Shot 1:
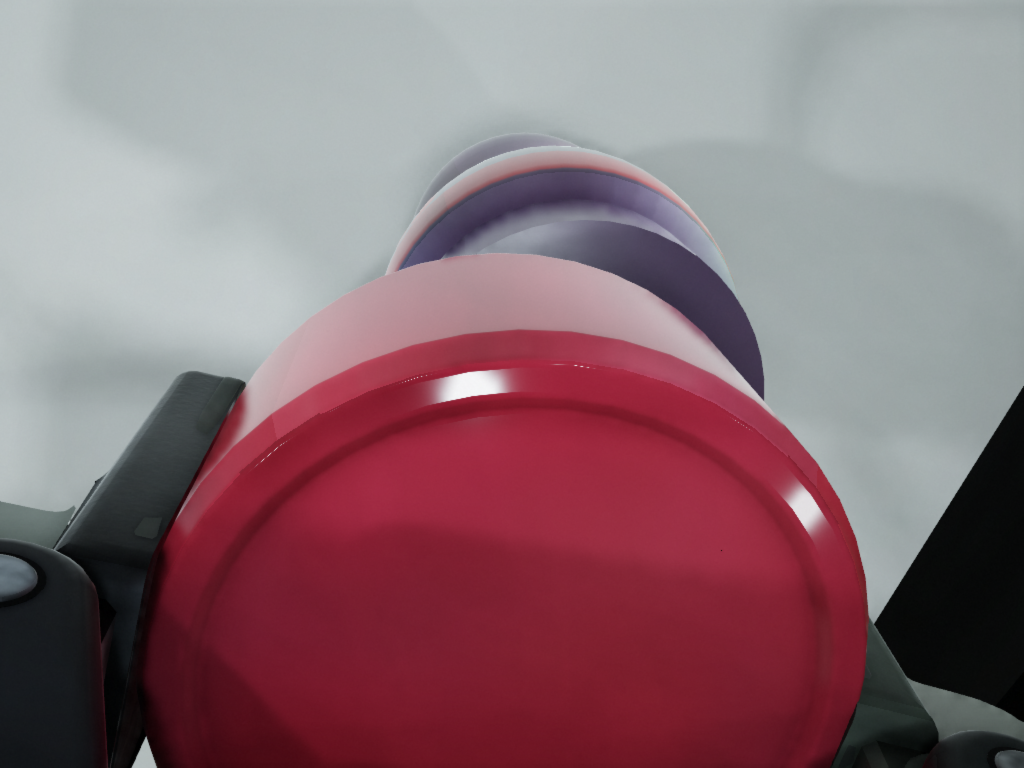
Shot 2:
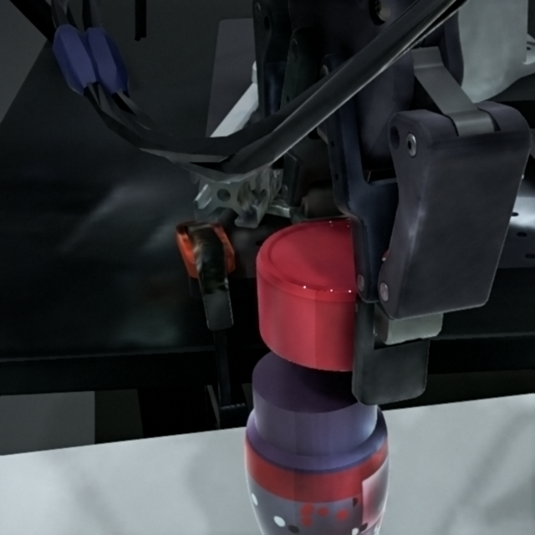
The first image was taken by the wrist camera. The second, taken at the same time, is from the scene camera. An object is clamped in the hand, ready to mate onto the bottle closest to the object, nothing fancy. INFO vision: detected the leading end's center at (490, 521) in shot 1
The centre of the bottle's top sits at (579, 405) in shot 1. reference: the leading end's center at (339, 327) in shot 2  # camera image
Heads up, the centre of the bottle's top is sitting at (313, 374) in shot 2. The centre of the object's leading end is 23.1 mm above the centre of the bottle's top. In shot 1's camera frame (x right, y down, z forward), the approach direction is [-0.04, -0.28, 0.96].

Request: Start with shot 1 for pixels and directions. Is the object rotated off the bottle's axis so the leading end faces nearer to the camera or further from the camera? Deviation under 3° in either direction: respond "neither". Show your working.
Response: If it were straight, the object would be seen about 24° from end-on
It's seen about 26° from end-on
Its tail end leans 26 - 24 = 2° further from the camera, so its leading end points nearer to the camera
=> neither
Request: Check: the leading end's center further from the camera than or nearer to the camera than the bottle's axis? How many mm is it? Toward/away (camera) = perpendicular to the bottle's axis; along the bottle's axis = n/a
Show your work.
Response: Shot 1: leading end at (490, 521), bottle at (579, 405)
Shot 2: leading end at (339, 327), bottle at (313, 374)
Let g be the gap along the axis, d the offset away from shot 1's camera, and s the offset to the right in shot 1
s ≈ -10.8 mm
In shot 1 it looks 7.8 mm out along the axis: 0.32 g + 0.94 d + 0.13 s = 7.8
In shot 2 it looks 14.7 mm out along the axis: 0.8 g + 0.41 d + 0.44 s = 14.7
Solving: g = 23.4 mm, d = 1.8 mm
=> 1.8 mm further
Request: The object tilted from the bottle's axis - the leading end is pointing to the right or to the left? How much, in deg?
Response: 1° left
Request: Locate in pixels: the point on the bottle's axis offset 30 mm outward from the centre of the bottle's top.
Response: (612, 511)
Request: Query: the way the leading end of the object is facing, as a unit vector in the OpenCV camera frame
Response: [-0.07, -0.33, 0.94]
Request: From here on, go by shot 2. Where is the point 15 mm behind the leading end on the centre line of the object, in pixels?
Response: (340, 287)
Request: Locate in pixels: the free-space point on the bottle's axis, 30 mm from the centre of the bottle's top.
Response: (311, 299)
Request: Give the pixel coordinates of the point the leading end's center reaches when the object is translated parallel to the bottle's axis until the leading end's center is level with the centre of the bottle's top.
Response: (341, 385)
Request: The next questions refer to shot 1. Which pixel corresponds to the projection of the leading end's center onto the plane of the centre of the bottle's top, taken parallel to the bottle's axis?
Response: (487, 438)
